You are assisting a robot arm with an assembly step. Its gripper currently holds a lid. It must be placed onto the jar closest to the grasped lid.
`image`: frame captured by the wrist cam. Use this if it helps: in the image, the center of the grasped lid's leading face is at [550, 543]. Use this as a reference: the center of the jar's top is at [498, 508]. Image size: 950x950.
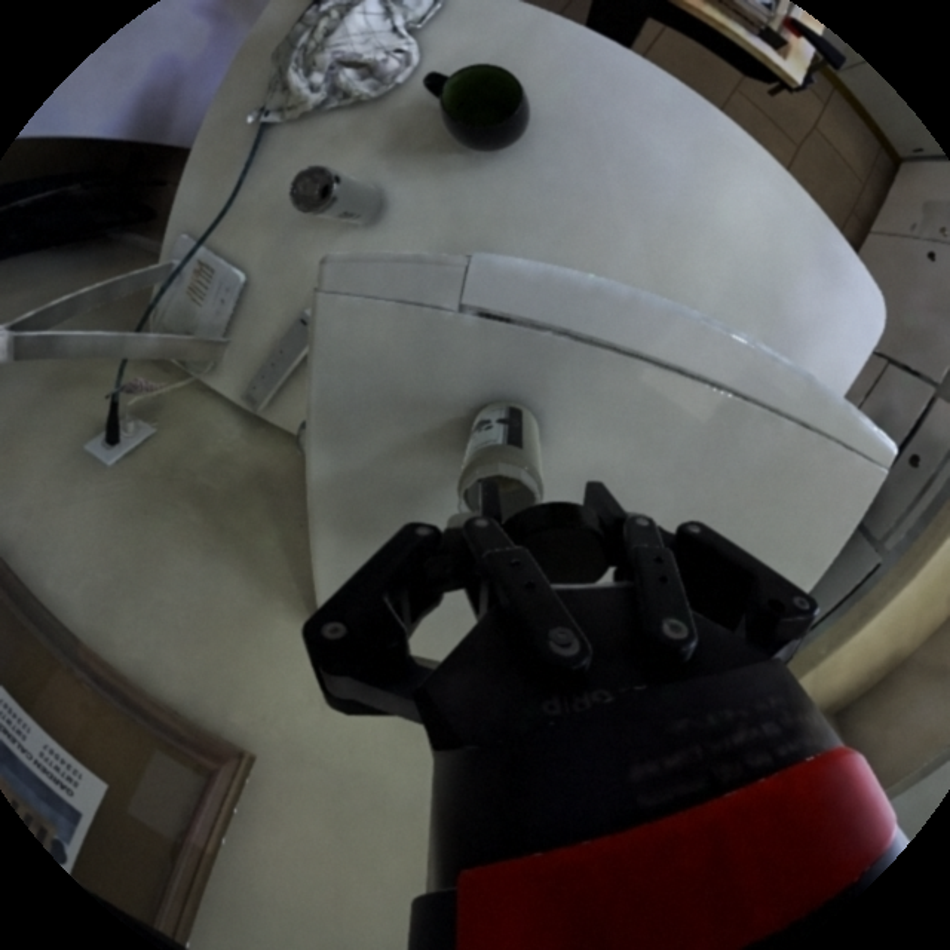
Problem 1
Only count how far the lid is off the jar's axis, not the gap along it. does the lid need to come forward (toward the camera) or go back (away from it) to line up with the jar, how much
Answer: back, 6 mm
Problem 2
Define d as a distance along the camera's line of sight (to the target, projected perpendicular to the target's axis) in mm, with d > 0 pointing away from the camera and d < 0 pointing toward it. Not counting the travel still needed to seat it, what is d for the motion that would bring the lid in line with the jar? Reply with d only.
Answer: 6
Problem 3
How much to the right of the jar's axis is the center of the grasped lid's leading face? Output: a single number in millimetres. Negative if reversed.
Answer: 22
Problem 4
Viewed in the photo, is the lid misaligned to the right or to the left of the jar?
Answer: Right
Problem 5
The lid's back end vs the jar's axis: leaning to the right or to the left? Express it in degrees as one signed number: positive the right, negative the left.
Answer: 5.0
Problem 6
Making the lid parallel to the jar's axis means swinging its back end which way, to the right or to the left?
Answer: Left
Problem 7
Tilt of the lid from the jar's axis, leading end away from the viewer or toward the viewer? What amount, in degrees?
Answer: Toward, 8.8°
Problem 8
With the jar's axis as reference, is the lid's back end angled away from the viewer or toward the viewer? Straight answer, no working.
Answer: Away
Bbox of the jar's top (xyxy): [458, 472, 540, 540]
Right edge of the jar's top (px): [540, 508]
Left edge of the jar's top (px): [457, 508]
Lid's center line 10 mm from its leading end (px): [554, 563]
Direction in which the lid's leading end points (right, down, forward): [0.01, -0.63, 0.78]
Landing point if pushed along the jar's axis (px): [546, 497]
